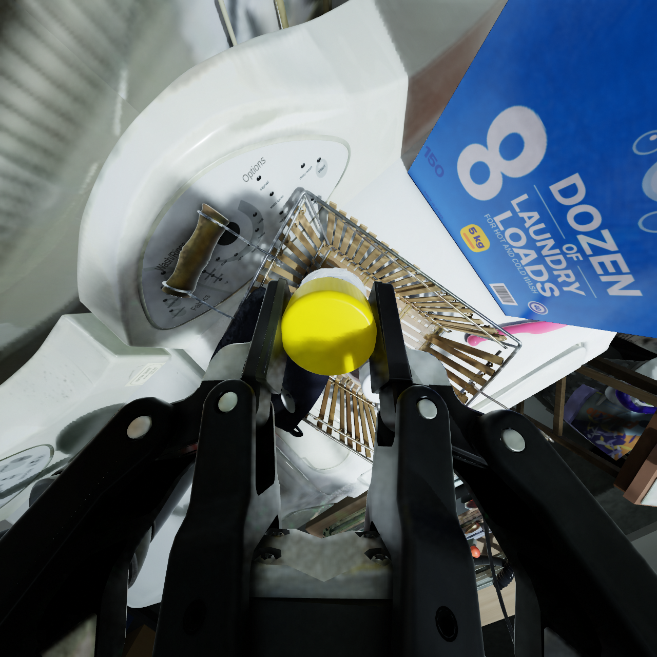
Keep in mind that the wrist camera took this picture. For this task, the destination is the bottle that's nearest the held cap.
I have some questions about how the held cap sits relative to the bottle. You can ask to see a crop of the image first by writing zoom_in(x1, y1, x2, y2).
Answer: zoom_in(260, 240, 420, 400)
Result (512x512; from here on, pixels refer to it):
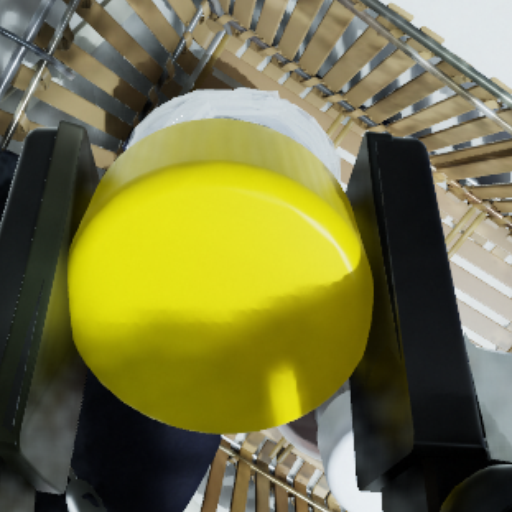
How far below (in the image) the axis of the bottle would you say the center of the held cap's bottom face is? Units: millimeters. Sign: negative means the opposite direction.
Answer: 6.3
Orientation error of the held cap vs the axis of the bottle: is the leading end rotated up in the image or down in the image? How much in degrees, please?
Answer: Up, 18°
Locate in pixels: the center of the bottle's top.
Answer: (248,196)
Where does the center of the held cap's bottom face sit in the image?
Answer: (221,253)
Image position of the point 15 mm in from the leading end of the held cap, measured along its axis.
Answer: (218,316)
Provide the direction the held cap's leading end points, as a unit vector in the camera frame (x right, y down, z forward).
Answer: [0.03, -0.51, 0.86]
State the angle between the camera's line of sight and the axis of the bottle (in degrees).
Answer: 4°
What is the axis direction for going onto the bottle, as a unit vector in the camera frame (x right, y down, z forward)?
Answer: [0.03, -0.21, 0.98]
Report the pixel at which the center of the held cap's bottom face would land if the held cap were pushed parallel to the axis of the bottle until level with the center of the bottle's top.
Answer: (224,237)
